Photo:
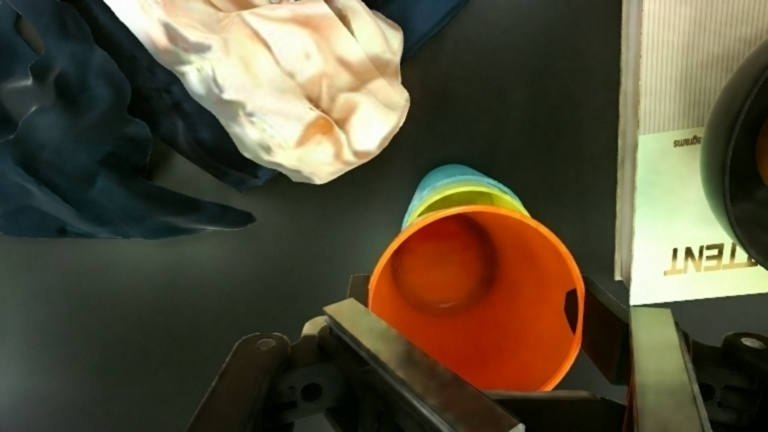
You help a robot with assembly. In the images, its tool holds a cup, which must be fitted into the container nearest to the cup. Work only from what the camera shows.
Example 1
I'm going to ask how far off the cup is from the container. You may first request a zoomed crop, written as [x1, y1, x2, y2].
[260, 102, 590, 432]
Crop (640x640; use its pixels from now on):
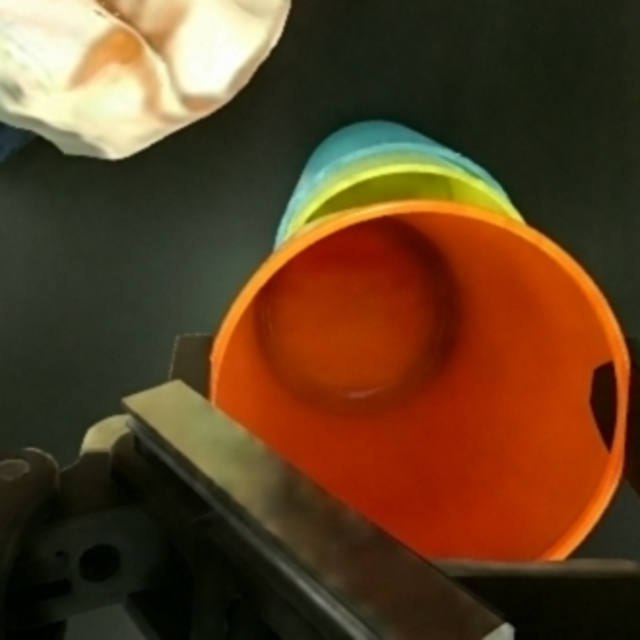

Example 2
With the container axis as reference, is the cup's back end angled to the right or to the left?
right

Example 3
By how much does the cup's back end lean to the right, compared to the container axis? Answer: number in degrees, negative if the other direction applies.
6

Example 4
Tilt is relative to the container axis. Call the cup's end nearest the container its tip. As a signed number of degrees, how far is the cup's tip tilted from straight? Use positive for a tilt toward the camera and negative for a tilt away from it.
-11°

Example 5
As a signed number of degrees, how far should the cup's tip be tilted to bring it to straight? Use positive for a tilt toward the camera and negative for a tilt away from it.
+11°

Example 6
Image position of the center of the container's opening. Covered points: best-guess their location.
(405, 293)

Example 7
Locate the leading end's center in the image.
(354, 310)

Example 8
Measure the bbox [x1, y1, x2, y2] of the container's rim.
[279, 172, 533, 404]

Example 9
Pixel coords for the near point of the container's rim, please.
(376, 175)

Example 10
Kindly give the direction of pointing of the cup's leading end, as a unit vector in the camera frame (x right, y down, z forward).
[0.00, -0.12, 0.99]

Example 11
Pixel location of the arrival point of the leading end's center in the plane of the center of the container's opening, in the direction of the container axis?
(351, 294)

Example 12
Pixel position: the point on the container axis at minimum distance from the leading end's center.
(410, 309)

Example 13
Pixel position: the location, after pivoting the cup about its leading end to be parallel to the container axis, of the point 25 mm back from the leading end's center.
(362, 353)
